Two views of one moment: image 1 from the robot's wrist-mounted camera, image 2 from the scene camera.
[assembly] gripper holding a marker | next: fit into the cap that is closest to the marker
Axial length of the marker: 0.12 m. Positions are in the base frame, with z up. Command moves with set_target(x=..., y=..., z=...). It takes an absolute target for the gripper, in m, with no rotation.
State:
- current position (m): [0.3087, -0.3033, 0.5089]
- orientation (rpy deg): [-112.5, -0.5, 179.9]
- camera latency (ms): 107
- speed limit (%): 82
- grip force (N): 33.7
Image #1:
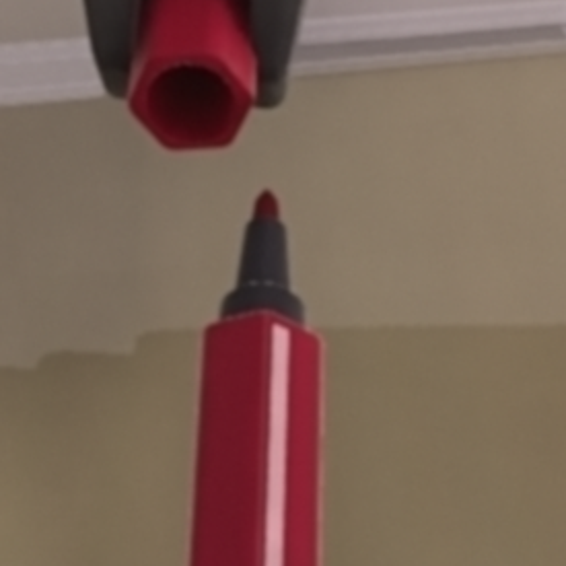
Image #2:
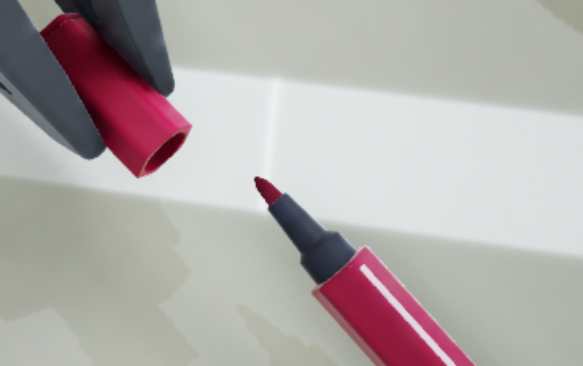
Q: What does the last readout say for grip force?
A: 33.7 N
